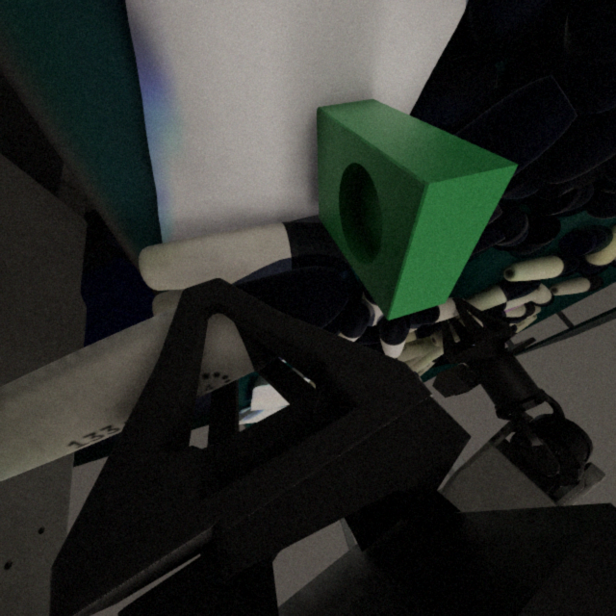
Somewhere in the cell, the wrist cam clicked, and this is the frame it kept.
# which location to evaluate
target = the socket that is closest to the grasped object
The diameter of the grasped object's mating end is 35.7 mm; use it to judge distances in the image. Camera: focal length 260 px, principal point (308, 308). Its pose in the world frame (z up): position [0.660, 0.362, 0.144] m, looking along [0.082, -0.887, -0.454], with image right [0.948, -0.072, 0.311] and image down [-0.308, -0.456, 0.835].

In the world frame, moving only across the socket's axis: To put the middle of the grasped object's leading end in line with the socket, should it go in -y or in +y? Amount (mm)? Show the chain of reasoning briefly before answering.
Move down in the image ≈ -26.8 mm, along [-0.05, -0.60, 0.80]
Move away from the camera ≈ -13.1 mm, along [-0.07, -0.79, -0.60]
y: -26.8 × -0.6 + -13.1 × -0.79 = 26.4 mm
Answer: +y, 26.4 mm
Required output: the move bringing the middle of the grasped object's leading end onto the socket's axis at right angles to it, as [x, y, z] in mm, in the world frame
[2.4, 26.5, -13.5]
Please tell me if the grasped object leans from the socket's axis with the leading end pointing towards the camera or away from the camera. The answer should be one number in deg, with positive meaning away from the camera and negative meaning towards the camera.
11
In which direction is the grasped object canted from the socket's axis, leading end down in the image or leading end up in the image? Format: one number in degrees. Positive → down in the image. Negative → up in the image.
-7
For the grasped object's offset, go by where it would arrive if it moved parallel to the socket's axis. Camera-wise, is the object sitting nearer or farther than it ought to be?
farther
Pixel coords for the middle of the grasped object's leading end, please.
(345, 282)
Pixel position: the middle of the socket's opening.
(357, 217)
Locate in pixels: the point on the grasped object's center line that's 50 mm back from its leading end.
(248, 325)
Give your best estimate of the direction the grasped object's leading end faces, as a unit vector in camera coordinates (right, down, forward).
[0.86, -0.39, 0.32]
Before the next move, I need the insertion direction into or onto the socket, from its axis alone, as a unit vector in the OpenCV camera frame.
[0.95, -0.27, 0.16]
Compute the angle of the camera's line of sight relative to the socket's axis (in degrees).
66 degrees
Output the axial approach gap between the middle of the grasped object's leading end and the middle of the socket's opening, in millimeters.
6.9 mm
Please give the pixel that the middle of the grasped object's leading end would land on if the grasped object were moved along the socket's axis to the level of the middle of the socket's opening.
(358, 278)
